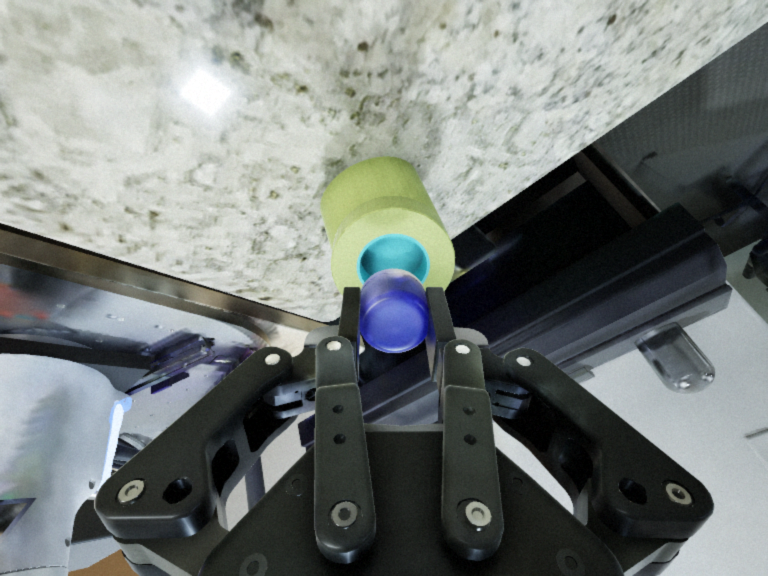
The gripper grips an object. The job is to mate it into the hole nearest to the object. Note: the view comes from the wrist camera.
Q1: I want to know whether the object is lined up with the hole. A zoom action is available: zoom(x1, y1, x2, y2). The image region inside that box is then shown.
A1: zoom(310, 190, 460, 340)
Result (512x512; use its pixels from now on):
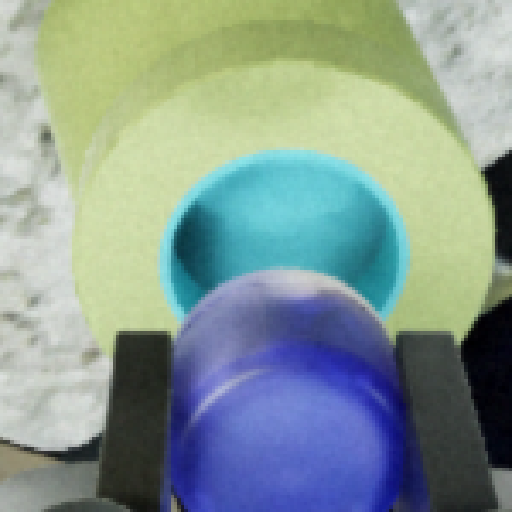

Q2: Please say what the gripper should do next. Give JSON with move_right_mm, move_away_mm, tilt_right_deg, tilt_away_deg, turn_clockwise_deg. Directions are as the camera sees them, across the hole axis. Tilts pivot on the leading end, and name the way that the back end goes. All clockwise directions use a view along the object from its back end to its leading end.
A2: {"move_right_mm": 2.3, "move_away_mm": 0.0, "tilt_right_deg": 0, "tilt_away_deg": 6, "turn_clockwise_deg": 0}

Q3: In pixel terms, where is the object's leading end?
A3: (281, 372)

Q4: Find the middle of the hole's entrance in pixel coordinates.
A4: (284, 264)

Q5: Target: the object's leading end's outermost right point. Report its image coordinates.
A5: (395, 358)

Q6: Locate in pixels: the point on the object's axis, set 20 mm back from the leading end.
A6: (289, 449)

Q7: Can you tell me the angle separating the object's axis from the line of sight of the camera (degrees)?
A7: 28.0°

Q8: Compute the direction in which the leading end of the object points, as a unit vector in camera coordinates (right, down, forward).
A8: [-0.03, -0.44, 0.90]

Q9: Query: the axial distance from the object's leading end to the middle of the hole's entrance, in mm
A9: 29.0 mm

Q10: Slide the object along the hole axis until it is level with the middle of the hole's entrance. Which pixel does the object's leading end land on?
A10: (269, 266)
